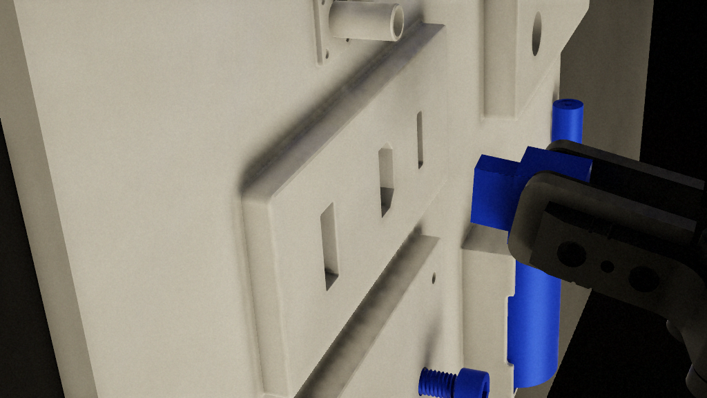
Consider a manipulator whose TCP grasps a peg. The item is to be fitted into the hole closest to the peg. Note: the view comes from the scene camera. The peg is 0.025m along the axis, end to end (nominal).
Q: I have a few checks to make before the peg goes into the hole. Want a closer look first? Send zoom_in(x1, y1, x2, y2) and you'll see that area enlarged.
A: zoom_in(320, 40, 530, 250)
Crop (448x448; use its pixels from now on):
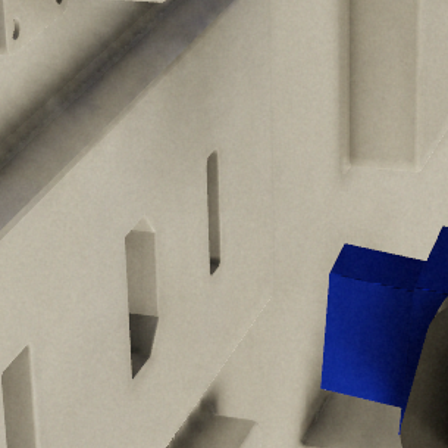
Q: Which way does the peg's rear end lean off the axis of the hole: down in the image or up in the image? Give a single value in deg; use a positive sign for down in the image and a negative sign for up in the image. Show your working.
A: Leading end at [335, 311]
10 mm back along its center line: [420, 331]
If it were straight, that would be at [421, 321]
The difference has a component of 9.5 px down in the image
At about 8.93 px/mm, that's 9.5 / 8.93 = 1.1 mm
Its rear end leans asin(1.1 / 10) = 6° that way, so its leading end points up in the image
Answer: 6
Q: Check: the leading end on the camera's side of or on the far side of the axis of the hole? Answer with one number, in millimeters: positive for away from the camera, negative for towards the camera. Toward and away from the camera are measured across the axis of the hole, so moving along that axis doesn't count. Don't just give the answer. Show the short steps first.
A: Leading end at [335, 311], hole at [144, 292]
Gap along the axis ≈ 24.9 mm
Pushed straight in, it lands at [130, 287]
Its miss has a component of 14.0 px towards the camera
Scale that way ≈ 2.77 px/mm
Offset = 14.0 / 2.77 = 5.1 mm
Answer: -5.1
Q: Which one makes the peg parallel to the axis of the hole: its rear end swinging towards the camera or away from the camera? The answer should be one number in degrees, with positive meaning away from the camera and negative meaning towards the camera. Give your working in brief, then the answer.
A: Leading end at [335, 311]
10 mm back along its center line: [420, 331]
If it were straight, that would be at [421, 321]
The difference has a component of 0.9 px away from the camera
At about 1.82 px/mm, that's 0.9 / 1.82 = 0.5 mm
Its rear end leans asin(0.5 / 10) = 3° that way, so its leading end points towards the camera
Answer: -3
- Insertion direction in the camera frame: [-0.93, -0.12, 0.36]
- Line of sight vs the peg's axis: 79°
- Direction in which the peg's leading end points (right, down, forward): [-0.93, -0.22, 0.30]
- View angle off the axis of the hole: 71°
